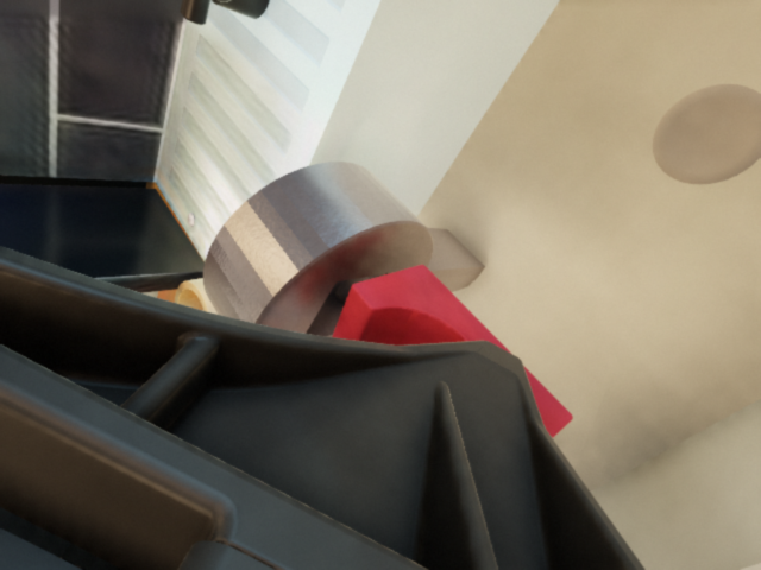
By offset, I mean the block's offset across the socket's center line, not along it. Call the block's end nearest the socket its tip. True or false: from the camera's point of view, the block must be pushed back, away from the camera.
True
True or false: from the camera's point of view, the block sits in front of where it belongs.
True
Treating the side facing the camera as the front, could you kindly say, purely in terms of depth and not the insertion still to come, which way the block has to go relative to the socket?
Toward the back
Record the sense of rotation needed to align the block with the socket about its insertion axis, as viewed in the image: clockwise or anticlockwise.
clockwise
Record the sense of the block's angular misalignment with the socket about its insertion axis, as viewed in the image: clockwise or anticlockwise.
anticlockwise
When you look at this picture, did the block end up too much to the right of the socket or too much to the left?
right
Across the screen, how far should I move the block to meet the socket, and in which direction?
7 mm to the left
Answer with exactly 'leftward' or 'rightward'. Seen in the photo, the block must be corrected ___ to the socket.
leftward
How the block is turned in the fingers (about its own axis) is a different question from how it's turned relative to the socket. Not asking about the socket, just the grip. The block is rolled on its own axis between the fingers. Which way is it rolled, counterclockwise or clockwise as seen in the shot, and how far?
Counterclockwise, 9°
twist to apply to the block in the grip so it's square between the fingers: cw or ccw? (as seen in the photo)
cw
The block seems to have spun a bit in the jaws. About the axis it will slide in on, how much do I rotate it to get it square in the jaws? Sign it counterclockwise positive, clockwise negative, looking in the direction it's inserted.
-9°
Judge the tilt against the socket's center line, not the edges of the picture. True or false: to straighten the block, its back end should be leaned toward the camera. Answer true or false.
false
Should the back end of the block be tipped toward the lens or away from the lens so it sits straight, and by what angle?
Away from the lens, 4°
